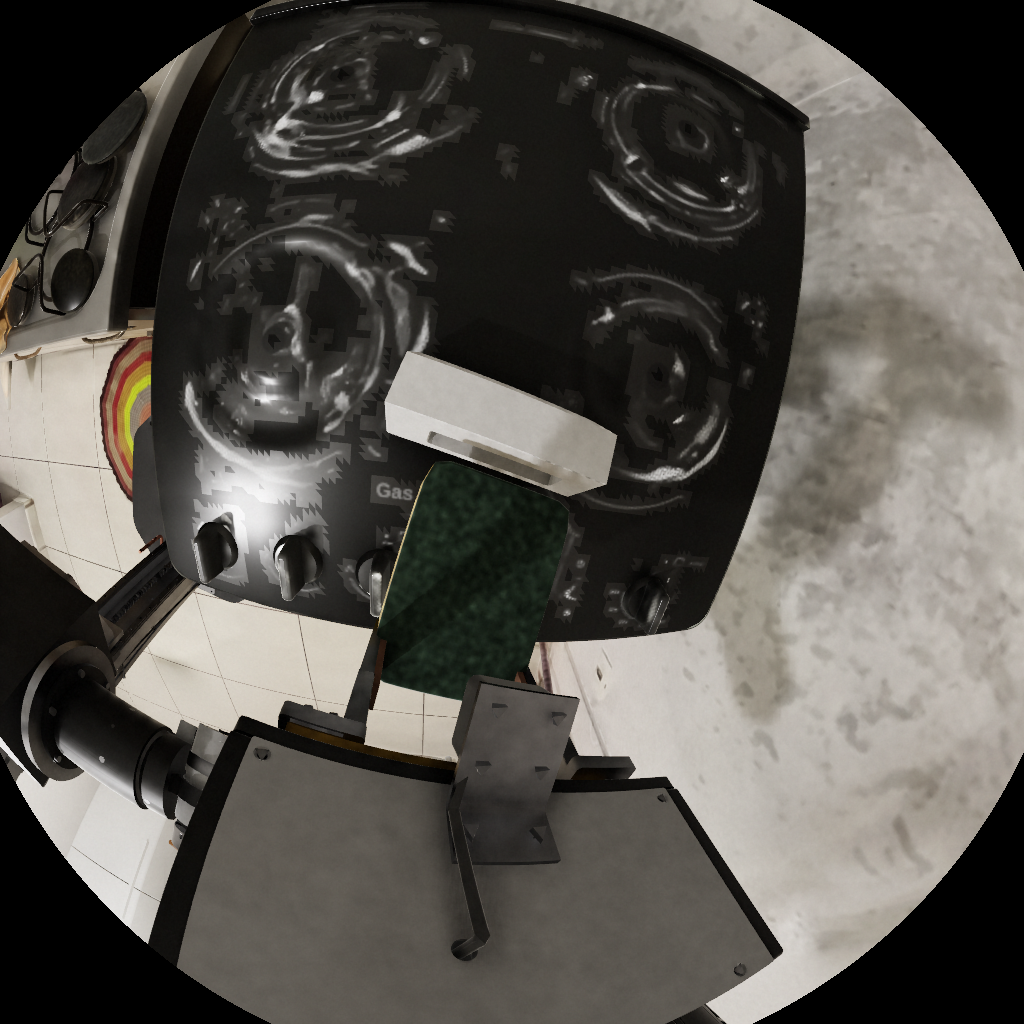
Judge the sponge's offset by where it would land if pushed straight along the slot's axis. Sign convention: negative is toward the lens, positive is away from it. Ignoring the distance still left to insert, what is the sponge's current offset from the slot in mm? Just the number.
-15
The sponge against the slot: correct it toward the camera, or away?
away
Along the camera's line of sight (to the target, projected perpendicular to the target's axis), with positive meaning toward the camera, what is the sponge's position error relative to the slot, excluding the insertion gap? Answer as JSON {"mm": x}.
{"mm": 15}
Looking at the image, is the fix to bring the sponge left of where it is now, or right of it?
The fix is to bring it left.
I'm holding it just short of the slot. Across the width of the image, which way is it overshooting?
To the right.
